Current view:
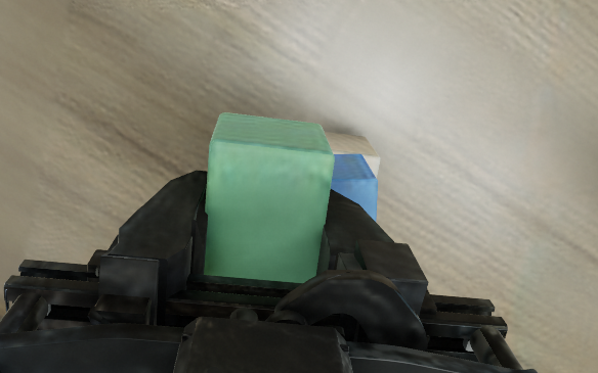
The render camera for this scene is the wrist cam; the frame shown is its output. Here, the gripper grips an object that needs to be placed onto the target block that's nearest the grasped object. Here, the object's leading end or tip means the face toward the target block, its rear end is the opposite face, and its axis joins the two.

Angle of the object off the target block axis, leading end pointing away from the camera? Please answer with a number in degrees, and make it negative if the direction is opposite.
-1
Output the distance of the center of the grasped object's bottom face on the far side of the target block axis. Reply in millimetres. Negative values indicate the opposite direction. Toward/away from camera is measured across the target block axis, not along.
-23.9
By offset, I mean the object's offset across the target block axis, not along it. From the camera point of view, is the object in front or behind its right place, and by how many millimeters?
In front, 23.9 mm
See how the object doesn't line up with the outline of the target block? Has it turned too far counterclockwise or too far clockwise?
clockwise
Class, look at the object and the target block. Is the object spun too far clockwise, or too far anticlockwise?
clockwise
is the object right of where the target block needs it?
no
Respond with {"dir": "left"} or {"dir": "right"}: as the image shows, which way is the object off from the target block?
{"dir": "left"}
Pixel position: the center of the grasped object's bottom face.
[261, 210]
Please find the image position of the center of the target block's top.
[331, 265]
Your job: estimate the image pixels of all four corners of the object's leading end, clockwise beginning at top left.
[219, 111], [323, 121], [298, 299], [205, 292]
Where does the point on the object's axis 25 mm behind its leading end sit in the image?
[260, 250]
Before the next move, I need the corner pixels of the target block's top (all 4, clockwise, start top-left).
[284, 180], [378, 177], [374, 343], [289, 346]
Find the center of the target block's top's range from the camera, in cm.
17.5 cm
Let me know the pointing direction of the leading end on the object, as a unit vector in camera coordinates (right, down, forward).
[-0.02, -0.30, 0.95]
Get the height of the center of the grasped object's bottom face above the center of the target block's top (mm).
5.6 mm
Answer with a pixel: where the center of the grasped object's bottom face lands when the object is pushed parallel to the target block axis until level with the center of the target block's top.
[261, 203]
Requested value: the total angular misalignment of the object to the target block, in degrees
1°
